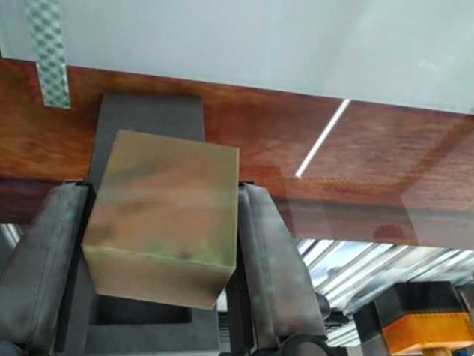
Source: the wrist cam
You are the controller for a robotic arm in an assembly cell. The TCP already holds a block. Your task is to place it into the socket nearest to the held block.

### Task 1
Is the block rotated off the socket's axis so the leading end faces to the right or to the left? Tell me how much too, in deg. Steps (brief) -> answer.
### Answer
Leading end at (163, 246)
20 mm back along its center line: (167, 211)
If it were straight, that would be at (165, 211)
The difference has a component of 2.3 px to the right
At about 4.25 px/mm, that's 2.3 / 4.25 = 0.5 mm
Its back end leans asin(0.5 / 20) = 1° that way, so its leading end points to the left
Answer: left, 1 degree
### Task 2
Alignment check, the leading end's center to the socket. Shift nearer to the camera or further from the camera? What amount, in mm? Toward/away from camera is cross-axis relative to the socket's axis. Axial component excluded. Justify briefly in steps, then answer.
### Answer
Leading end at (163, 246), socket at (143, 272)
Gap along the axis ≈ 27.0 mm
Pushed straight in, it lands at (161, 279)
Its miss has a component of 7.9 px nearer to the camera
Scale that way ≈ 2.99 px/mm
Offset = 7.9 / 2.99 = 2.6 mm
Answer: further, 2.6 mm
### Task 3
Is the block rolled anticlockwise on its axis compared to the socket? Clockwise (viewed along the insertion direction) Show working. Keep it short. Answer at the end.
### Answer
Across its leading end, its midline runs from (110, 238) to (215, 253)
Matched to the socket, that would run from (109, 245) to (215, 246)
So it's rolled about 8° clockwise
Answer: no
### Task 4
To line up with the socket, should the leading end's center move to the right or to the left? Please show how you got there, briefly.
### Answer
Leading end at (163, 246), socket at (143, 272)
Gap along the axis ≈ 27.0 mm
Pushed straight in, it lands at (161, 279)
Its miss has a component of 17.7 px to the right
Scale that way ≈ 2.98 px/mm
Offset = 17.7 / 2.98 = 5.9 mm
Answer: left
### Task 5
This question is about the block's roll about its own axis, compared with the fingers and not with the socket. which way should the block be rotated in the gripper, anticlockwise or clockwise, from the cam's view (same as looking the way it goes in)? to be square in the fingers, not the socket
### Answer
anticlockwise
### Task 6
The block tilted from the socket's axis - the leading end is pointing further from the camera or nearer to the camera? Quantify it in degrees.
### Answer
further, 1 degree
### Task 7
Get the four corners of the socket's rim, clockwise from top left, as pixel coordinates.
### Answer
(101, 228), (189, 228), (192, 323), (88, 325)
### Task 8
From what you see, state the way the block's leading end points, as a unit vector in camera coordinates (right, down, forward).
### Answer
[-0.12, 0.63, 0.77]
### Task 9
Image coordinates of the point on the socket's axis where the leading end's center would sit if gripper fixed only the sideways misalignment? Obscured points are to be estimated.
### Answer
(141, 238)
